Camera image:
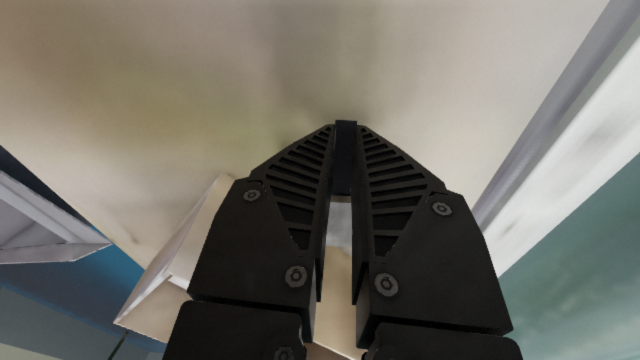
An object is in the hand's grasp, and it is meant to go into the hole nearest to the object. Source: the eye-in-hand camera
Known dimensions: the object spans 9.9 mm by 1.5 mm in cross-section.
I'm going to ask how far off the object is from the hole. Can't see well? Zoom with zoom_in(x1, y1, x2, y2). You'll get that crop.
zoom_in(290, 110, 390, 210)
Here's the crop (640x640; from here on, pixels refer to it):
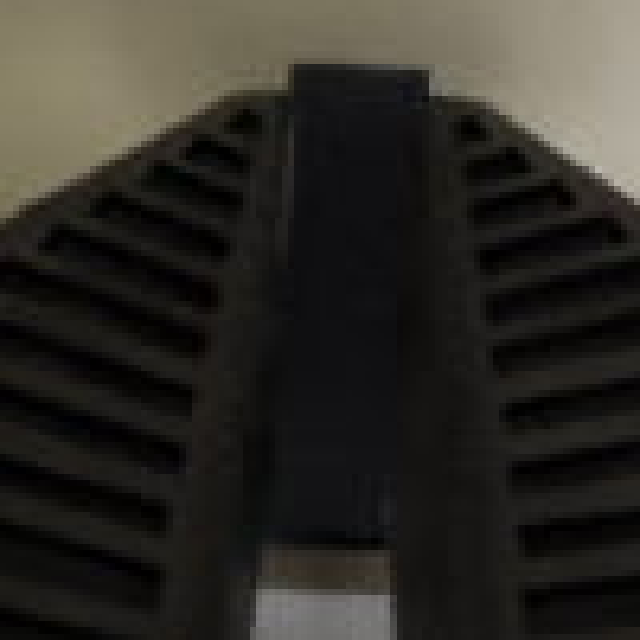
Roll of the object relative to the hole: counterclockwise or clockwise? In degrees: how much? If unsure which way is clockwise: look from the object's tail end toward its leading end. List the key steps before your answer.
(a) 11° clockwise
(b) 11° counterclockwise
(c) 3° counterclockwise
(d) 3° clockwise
Across its leading end, its midline runs from [268, 520] to [385, 537]
Matched to the hole, that would run from [267, 525] to [385, 531]
So it's rolled about 11° clockwise
=> a
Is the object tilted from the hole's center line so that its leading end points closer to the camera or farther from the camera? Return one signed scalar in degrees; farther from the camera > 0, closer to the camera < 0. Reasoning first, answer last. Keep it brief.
Leading end at [326, 528]
30 mm back along its center line: [352, 174]
If it were straight, that would be at [346, 214]
The difference has a component of 51.7 px farther from the camera
At about 6.88 px/mm, that's 51.7 / 6.88 = 7.5 mm
Its tail end leans asin(7.5 / 30) = 14° that way, so its leading end points closer to the camera
=> -14
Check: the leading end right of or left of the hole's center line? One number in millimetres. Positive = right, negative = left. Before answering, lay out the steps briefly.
Leading end at [326, 528], hole at [323, 536]
Gap along the axis ≈ 1.3 mm
Pushed straight in, it lands at [325, 540]
Its miss has a component of 2.2 px right
Scale that way ≈ 11.88 px/mm
Offset = 2.2 / 11.88 = 0.2 mm
=> 0.2
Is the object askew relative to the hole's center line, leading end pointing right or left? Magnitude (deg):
Left, 1°
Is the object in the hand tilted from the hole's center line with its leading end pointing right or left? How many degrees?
Left, 1°
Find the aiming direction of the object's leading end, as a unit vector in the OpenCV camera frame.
[-0.02, 0.90, 0.43]
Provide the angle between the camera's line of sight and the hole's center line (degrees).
46°
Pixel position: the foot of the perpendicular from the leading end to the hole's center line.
[324, 525]
